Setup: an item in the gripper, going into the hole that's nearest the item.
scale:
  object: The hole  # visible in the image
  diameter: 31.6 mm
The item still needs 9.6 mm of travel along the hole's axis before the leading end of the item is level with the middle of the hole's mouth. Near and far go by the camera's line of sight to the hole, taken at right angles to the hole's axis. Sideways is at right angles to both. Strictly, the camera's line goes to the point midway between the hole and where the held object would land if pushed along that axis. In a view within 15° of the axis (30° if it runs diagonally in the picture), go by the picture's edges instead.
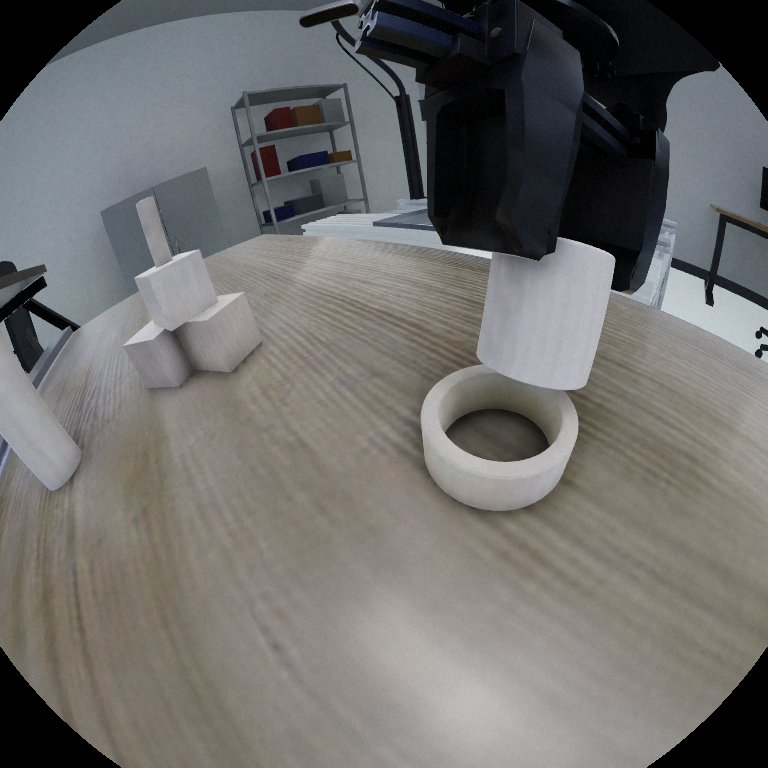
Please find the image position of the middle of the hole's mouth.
[501, 409]
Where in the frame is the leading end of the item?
[532, 365]
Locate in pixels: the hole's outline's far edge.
[508, 372]
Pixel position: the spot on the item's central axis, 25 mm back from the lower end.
[552, 264]
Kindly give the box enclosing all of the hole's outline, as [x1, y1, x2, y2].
[438, 372, 561, 460]
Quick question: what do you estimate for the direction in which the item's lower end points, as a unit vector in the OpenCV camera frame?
[-0.08, 0.91, 0.41]
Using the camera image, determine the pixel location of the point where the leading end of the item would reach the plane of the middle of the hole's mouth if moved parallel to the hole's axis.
[527, 394]
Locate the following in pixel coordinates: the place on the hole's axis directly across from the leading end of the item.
[504, 379]
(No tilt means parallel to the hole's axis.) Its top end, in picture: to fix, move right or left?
left
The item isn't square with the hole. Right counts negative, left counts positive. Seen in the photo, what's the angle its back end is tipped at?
-6°
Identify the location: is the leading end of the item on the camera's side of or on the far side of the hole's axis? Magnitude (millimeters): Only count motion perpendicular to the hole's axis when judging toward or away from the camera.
far side, 7 mm
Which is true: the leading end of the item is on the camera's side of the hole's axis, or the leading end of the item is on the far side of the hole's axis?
far side
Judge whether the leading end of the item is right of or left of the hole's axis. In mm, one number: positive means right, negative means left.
6
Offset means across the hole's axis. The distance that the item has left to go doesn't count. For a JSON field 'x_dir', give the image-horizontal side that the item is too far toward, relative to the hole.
right
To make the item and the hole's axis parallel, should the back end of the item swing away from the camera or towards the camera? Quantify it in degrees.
towards, 18°
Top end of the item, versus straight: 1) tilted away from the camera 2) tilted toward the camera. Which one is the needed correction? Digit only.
2
